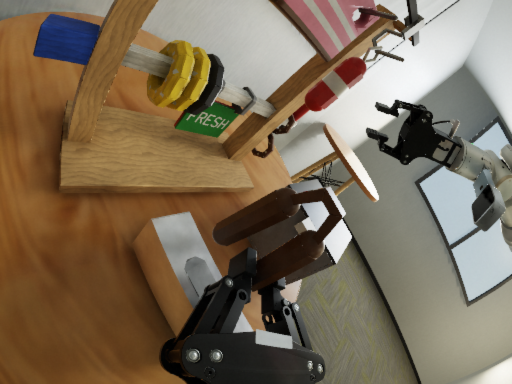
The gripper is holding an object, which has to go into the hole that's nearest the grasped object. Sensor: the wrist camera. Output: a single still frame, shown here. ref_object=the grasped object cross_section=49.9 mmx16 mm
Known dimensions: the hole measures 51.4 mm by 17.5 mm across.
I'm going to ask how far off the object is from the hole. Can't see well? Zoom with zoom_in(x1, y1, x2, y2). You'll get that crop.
zoom_in(150, 110, 420, 380)
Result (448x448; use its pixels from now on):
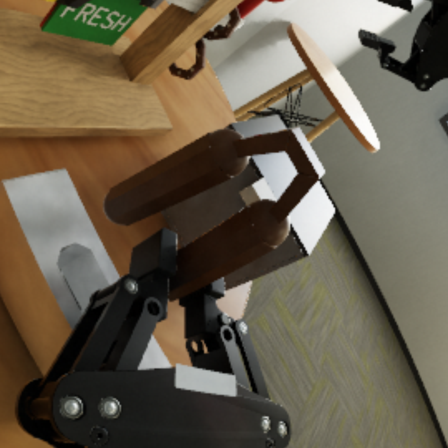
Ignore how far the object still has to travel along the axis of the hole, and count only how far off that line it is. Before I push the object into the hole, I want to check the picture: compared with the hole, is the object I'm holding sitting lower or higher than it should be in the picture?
higher
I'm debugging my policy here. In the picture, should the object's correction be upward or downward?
Downward
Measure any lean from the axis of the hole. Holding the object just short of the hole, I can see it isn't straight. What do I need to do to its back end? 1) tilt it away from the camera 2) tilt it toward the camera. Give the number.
2
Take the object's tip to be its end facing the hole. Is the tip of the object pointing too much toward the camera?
Yes
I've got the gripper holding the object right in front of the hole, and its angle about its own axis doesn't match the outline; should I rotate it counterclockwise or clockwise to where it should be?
Rotate it 2° clockwise.
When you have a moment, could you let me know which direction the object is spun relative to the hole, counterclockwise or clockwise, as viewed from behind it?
Counterclockwise
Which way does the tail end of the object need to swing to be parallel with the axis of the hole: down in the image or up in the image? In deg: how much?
Up, 1 deg
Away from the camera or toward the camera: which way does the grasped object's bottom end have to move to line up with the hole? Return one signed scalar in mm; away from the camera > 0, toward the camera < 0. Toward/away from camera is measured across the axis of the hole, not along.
-21
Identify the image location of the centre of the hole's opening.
(100, 305)
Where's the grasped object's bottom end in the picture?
(131, 250)
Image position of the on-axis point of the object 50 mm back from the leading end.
(228, 198)
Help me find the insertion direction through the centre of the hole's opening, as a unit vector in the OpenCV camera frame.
[-0.67, 0.53, 0.52]
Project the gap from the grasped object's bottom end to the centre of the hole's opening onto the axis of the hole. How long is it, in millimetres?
7 mm
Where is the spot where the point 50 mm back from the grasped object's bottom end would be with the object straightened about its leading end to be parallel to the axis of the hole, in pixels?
(224, 196)
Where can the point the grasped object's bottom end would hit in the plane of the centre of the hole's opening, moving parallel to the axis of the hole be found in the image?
(121, 255)
